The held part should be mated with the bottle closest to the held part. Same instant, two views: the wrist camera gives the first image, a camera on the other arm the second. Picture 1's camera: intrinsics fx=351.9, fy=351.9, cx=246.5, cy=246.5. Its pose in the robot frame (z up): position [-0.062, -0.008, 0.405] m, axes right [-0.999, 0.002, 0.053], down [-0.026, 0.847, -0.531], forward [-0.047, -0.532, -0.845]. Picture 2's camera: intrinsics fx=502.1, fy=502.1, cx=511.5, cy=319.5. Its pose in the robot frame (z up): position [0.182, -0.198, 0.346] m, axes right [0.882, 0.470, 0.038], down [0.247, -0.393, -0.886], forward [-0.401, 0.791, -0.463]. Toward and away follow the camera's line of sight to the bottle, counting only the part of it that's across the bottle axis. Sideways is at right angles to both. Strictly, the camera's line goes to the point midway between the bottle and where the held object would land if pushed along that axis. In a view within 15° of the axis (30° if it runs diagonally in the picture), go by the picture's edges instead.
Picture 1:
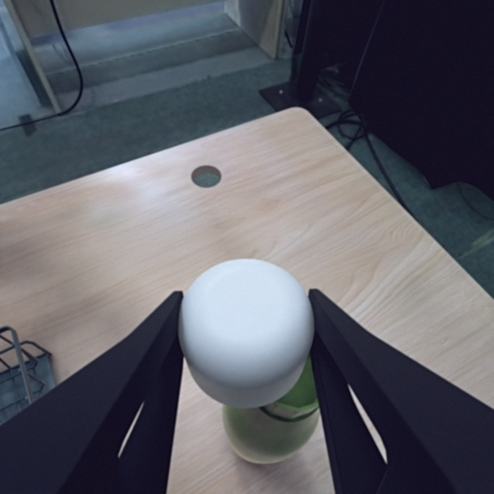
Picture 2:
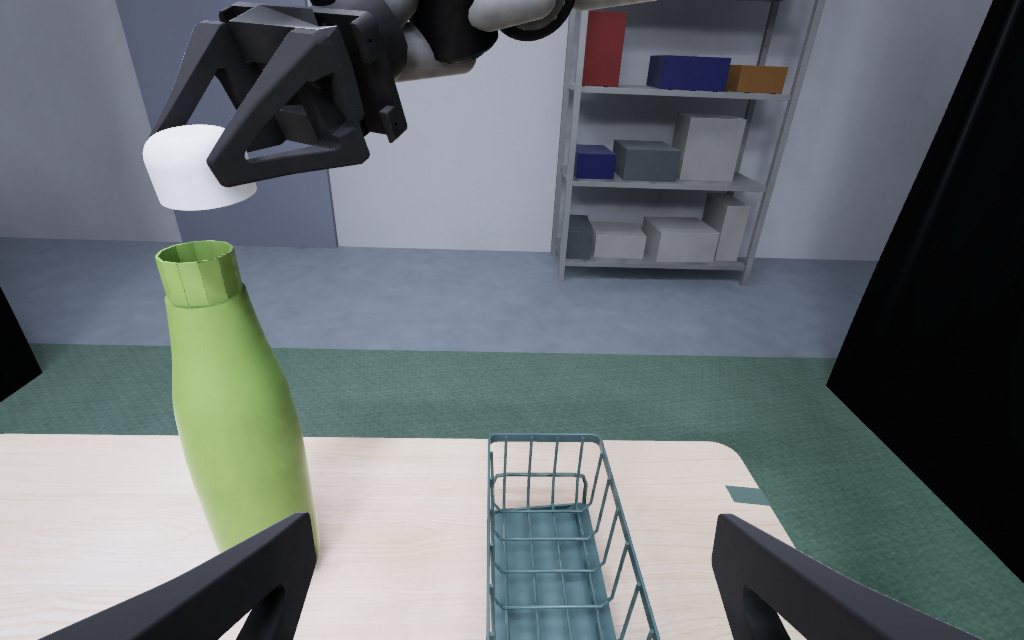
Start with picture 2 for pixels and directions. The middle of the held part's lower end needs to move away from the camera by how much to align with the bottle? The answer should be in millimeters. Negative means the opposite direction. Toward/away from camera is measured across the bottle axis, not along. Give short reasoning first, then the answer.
Picture 2: leading end at (209, 193), bottle at (195, 251)
Picture 1: leading end at (245, 344), bottle at (294, 365)
Let g be the gap along the axis, d the offset away from picture 2's camera, and s the offset to the right in picture 2
s ≈ 12.9 mm
In picture 2 it looks 26.9 mm out along the axis: 0.95 g + 0.31 d - 0.01 s = 26.9
In picture 1 it looks -18.1 mm across the axis (right is positive): 0.99 d + 0.14 s = -18.1
Solving: g = 35.0 mm, d = -20.1 mm
Answer: 20.1
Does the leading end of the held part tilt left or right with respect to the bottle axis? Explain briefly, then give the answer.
Leading end at (209, 193)
30 mm back along its center line: (189, 131)
If it were straight, that would be at (194, 130)
The difference has a component of 6.1 px left
At about 2.46 px/mm, that's 6.1 / 2.46 = 2.5 mm
Its top leans asin(2.5 / 30) = 5° that way, so its leading end points right
Answer: Right
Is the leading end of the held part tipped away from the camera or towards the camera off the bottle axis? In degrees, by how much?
Away, 5°
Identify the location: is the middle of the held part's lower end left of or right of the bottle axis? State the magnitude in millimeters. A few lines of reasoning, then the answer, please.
Leading end at (209, 193), bottle at (195, 251)
Gap along the axis ≈ 34.8 mm
Pushed straight on, it lands at (225, 259)
Its miss has a component of 27.5 px right
Scale that way ≈ 2.12 px/mm
Offset = 27.5 / 2.12 = 13.0 mm
Answer: Right, 13.0 mm
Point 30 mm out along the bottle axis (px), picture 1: (308, 346)
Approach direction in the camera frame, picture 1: [-0.05, 0.53, 0.85]
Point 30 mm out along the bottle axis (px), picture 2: (180, 196)
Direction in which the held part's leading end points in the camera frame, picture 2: [-0.02, 0.82, 0.57]
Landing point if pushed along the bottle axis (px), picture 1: (241, 367)
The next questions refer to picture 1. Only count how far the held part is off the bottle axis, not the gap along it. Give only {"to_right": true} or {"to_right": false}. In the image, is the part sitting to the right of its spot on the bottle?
{"to_right": false}
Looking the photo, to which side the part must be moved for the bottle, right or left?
Right
